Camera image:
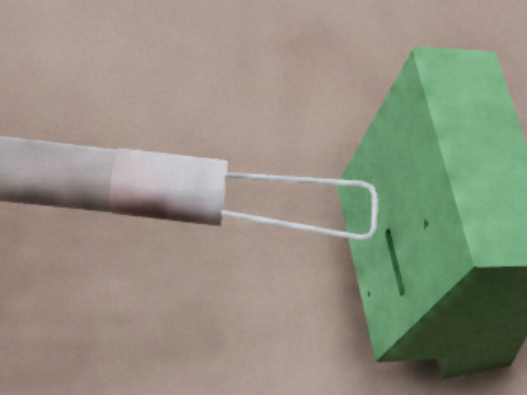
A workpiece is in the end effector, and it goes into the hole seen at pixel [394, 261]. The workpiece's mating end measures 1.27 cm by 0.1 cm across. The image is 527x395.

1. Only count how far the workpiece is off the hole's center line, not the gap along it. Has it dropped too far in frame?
No
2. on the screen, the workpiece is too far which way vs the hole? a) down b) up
b
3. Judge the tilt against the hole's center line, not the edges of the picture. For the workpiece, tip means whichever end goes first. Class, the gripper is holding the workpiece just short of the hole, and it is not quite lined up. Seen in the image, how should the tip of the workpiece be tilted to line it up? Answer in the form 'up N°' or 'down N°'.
up 7°
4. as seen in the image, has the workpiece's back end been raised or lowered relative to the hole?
it's been raised.
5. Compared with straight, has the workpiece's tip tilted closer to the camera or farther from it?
Closer to the camera.
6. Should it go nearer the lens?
Yes
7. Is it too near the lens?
No
